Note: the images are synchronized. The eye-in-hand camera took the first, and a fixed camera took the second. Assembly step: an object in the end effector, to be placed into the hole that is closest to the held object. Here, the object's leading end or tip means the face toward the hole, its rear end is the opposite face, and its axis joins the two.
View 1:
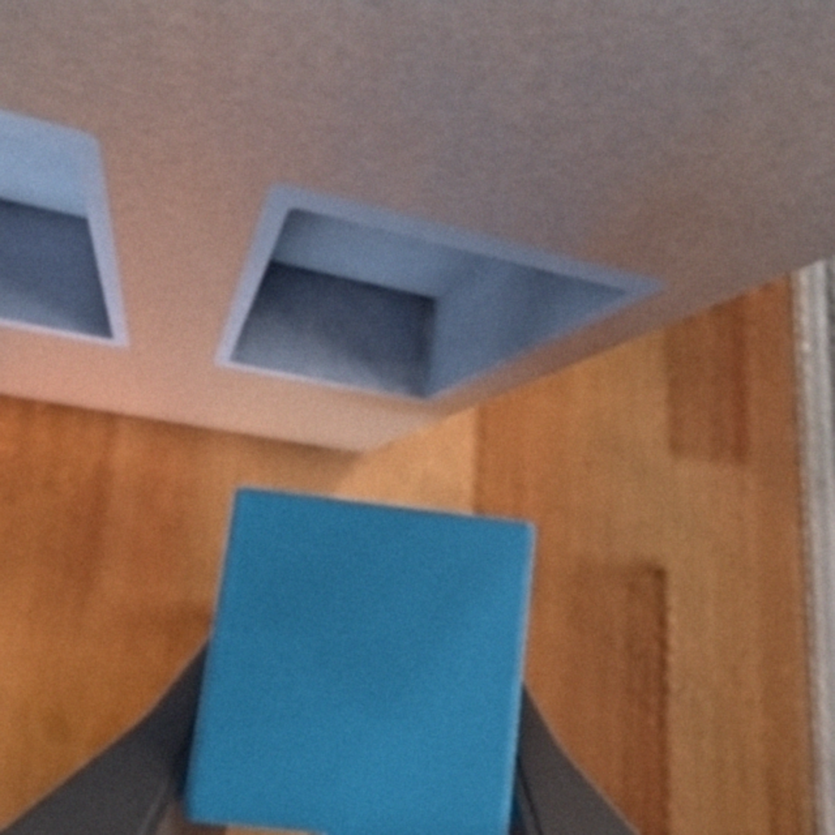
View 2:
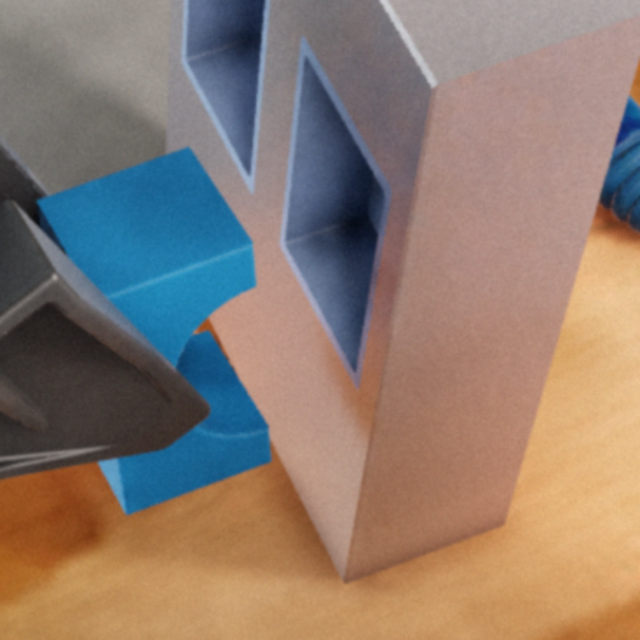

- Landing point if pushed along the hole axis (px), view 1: [399, 358]
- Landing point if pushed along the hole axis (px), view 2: [339, 269]
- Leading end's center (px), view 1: [379, 517]
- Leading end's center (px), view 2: [231, 307]
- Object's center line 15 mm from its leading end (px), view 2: [158, 333]
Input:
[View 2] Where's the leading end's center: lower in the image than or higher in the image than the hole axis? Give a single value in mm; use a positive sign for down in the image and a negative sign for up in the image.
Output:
+9.3
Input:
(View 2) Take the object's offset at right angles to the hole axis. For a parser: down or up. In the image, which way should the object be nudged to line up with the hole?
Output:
up
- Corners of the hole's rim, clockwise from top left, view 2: [305, 53], [385, 193], [355, 375], [284, 243]
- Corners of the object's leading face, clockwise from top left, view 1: [233, 485], [537, 523], [461, 536], [287, 514]
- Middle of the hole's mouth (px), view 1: [380, 335]
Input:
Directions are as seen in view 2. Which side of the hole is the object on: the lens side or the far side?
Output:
the far side
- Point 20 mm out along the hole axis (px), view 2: [233, 254]
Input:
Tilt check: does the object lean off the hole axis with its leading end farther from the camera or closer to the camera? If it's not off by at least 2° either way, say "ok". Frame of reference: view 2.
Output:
ok
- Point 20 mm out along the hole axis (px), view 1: [359, 490]
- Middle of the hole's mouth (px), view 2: [331, 220]
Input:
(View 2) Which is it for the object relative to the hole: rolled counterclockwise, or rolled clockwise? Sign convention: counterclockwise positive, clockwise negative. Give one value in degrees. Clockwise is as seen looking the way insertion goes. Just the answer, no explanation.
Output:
+13.9
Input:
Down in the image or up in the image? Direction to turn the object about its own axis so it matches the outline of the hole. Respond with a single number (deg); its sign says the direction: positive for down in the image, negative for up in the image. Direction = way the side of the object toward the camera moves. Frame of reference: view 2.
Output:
+13.9
